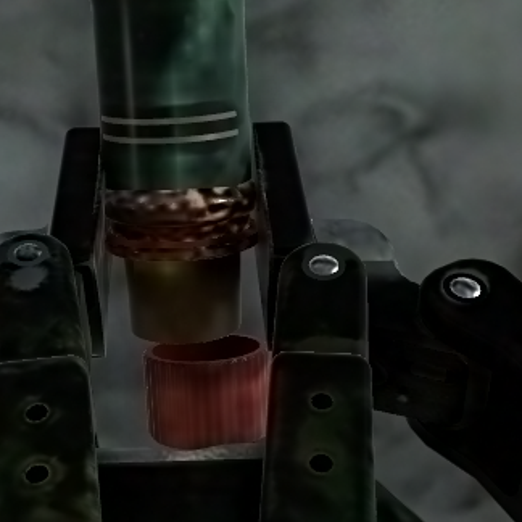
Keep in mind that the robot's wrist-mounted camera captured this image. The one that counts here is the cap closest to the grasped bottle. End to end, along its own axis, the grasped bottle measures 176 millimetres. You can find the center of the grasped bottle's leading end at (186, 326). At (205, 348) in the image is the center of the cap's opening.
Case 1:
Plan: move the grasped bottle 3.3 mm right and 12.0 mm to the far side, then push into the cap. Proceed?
Not yet. Tilt the grasped bottle's back end 6° to the far side, pivoting on its leading end. Then make that move, and slide it straight in.
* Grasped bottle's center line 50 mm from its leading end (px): (169, 35)
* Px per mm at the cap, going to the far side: 1.4
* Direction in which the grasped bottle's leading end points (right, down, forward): [0.05, 0.98, 0.21]
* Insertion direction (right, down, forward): [0.06, 0.99, 0.11]
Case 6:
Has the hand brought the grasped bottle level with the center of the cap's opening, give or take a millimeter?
No
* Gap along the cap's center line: 7.1 mm
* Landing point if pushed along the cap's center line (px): (188, 366)
